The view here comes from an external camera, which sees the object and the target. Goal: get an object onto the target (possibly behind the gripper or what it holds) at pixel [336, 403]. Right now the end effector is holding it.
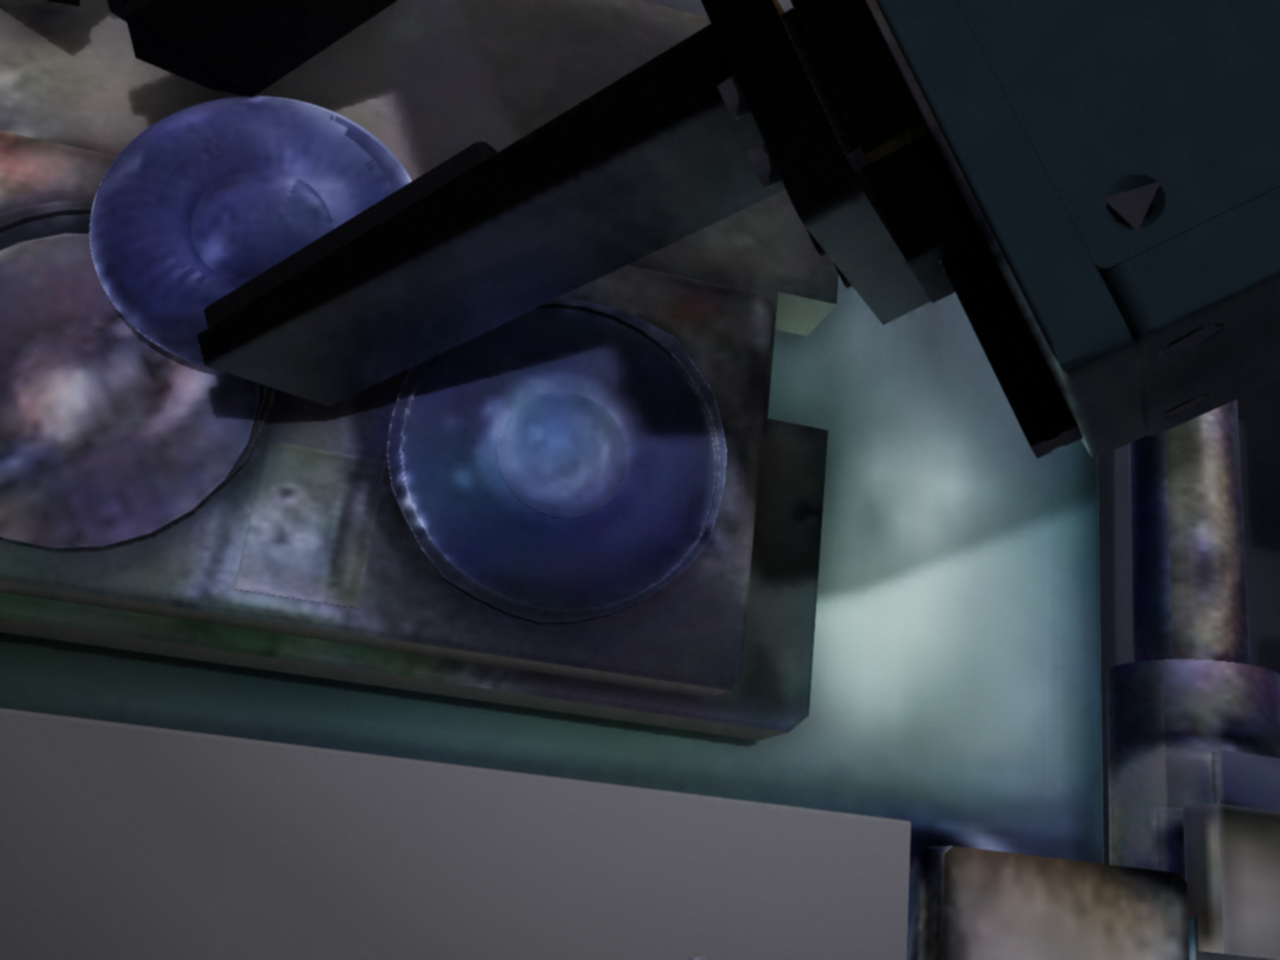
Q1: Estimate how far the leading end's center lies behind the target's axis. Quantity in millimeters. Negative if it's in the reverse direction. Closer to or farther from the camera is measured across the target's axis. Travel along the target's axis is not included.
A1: 24.9
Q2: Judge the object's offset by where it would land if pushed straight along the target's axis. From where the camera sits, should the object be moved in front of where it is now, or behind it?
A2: in front
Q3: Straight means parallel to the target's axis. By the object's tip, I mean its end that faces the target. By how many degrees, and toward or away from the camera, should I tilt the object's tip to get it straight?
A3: 5 degrees, away from the camera.
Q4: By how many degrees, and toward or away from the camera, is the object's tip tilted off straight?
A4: 5 degrees, toward the camera.
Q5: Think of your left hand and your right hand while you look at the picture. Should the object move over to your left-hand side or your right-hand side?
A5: It should move over to the right-hand side.
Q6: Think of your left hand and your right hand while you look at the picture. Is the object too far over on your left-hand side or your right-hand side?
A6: It's too far over on the left-hand side.
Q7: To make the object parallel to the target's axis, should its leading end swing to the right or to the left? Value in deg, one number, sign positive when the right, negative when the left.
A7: -1
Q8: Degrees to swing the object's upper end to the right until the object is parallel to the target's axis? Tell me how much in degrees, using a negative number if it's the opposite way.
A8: 1
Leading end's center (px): (262, 229)
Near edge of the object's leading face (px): (270, 374)
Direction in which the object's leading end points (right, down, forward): [-0.19, 0.37, 0.91]
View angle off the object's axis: 33 degrees
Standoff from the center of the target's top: 4.1 mm
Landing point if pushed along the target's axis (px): (264, 243)
